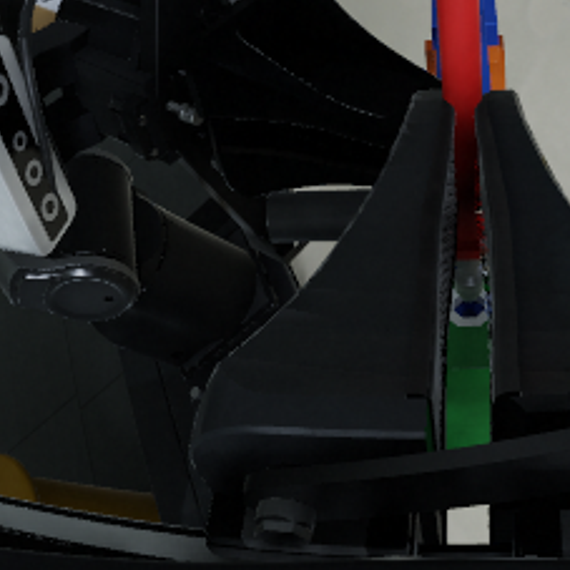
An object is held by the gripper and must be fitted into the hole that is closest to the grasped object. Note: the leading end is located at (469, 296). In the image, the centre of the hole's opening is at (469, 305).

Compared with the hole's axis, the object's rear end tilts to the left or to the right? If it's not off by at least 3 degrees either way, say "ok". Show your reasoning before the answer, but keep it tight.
Leading end at (469, 296)
50 mm back along its center line: (463, 111)
If it were straight, that would be at (458, 113)
The difference has a component of 4.6 px to the right
At about 6.14 px/mm, that's 4.6 / 6.14 = 0.7 mm
Its rear end leans asin(0.7 / 50) = 1° that way, so its leading end points to the left
Final answer: ok

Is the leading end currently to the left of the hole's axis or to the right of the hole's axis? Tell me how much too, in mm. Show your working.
Leading end at (469, 296), hole at (469, 305)
Gap along the axis ≈ 5.2 mm
Pushed straight in, it lands at (470, 311)
Its miss has a component of 0.9 px to the right
Scale that way ≈ 4.76 px/mm
Offset = 0.9 / 4.76 = 0.2 mm
Final answer: Right, 0.2 mm

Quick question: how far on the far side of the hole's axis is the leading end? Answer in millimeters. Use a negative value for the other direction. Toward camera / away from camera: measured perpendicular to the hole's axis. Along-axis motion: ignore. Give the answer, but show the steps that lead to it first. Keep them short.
Leading end at (469, 296), hole at (469, 305)
Gap along the axis ≈ 5.2 mm
Pushed straight in, it lands at (470, 311)
Its miss has a component of 6.1 px nearer to the camera
Scale that way ≈ 3.8 px/mm
Offset = 6.1 / 3.8 = 1.6 mm
Final answer: -1.6
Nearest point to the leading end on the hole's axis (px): (468, 290)
